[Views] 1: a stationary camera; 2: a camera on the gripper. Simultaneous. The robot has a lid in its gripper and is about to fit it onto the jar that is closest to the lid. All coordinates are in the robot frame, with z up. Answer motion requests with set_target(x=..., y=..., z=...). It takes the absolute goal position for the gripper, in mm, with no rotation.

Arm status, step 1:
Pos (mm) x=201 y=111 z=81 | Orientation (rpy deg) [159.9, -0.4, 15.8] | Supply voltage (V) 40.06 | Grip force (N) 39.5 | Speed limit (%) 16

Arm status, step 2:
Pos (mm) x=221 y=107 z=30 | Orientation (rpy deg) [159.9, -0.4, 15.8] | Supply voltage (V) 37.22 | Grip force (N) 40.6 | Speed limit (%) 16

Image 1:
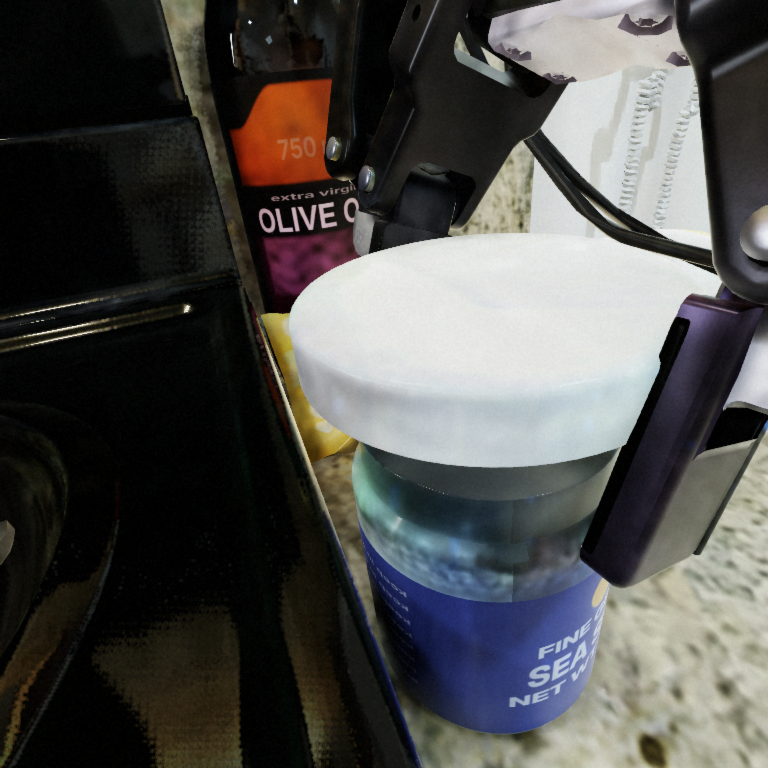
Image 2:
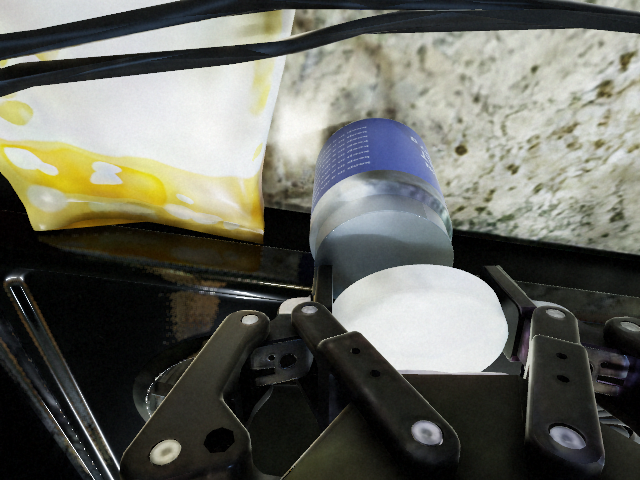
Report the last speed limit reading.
16%

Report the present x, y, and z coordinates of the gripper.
x=221 y=107 z=30
